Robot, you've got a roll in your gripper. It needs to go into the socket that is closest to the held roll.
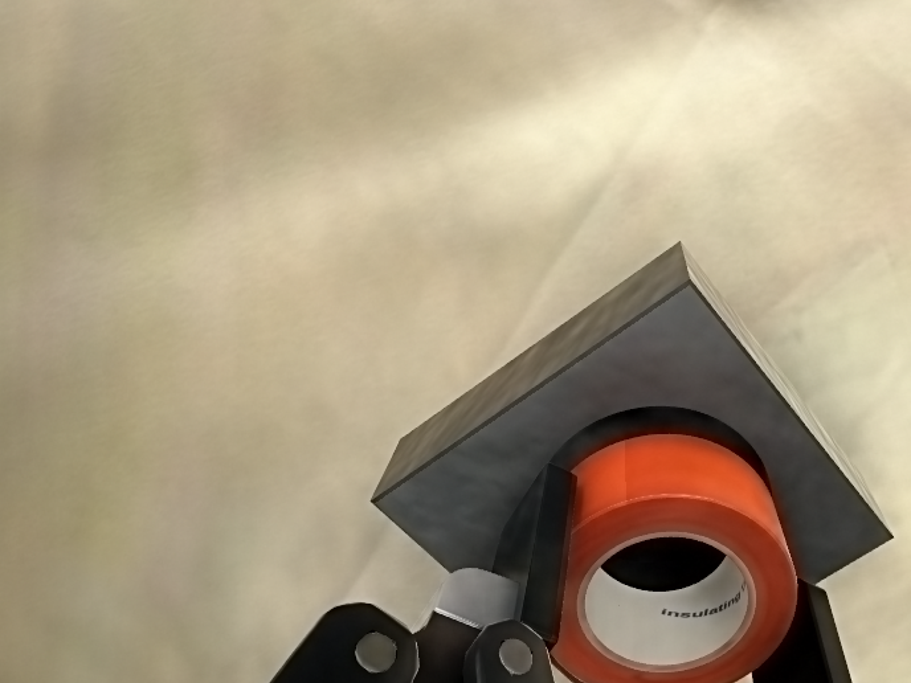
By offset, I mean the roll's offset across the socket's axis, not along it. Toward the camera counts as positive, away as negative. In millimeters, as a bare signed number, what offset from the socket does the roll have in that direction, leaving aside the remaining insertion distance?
-3.4
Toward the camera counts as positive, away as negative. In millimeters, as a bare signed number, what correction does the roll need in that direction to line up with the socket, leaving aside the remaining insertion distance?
3.4
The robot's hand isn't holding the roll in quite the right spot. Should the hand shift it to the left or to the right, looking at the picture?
It should shift it to the left.
